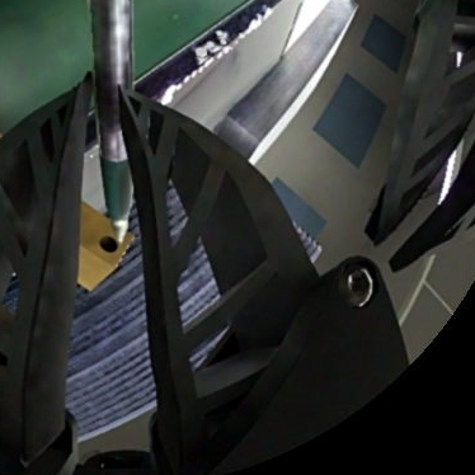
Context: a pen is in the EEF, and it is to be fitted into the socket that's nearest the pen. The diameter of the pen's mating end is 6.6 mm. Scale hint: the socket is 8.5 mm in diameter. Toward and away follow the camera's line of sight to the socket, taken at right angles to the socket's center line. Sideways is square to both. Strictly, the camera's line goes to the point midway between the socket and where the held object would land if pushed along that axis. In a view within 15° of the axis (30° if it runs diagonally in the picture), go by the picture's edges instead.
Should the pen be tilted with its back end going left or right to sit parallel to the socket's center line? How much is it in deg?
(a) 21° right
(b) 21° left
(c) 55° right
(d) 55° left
a

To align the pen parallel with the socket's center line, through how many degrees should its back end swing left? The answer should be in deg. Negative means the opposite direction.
-21
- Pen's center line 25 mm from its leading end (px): [119, 209]

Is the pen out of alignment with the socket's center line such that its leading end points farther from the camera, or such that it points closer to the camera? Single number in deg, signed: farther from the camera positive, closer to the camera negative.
+15

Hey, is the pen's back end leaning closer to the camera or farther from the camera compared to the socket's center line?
Closer
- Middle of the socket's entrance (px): [108, 244]
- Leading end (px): [120, 243]
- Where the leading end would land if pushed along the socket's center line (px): [117, 246]
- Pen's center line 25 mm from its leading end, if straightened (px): [148, 212]
